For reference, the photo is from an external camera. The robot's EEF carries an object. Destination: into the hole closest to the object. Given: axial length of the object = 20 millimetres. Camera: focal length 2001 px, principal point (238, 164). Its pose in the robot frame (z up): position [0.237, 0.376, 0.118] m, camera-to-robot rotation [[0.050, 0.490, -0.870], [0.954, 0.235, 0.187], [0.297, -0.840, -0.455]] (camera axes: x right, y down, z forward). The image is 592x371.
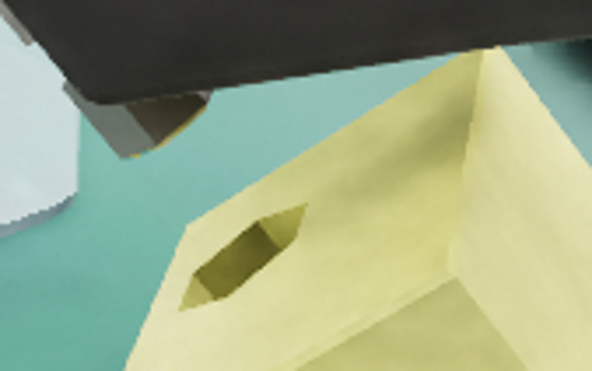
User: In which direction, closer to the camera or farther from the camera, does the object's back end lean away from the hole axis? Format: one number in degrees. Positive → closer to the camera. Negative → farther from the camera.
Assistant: 0
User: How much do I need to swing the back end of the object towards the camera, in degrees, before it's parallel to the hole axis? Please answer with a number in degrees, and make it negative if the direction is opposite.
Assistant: 0
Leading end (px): (175, 124)
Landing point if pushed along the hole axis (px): (263, 234)
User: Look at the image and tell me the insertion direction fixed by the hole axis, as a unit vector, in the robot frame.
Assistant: [0.19, 0.80, -0.57]
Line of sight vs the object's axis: 78°
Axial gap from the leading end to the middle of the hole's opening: 11.4 mm
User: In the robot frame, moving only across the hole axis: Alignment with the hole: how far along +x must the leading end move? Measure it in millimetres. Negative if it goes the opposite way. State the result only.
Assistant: +2.0
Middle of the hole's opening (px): (242, 257)
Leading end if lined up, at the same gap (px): (152, 146)
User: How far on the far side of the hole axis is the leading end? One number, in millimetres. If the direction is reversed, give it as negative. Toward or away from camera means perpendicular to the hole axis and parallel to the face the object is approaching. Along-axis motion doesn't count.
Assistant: +1.4
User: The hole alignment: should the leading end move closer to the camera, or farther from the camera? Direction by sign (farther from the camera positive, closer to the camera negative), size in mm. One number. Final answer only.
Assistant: -1.4
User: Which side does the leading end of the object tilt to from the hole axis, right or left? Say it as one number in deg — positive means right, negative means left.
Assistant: +1
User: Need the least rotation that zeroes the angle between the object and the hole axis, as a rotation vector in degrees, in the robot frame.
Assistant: [-1, 0, -1]
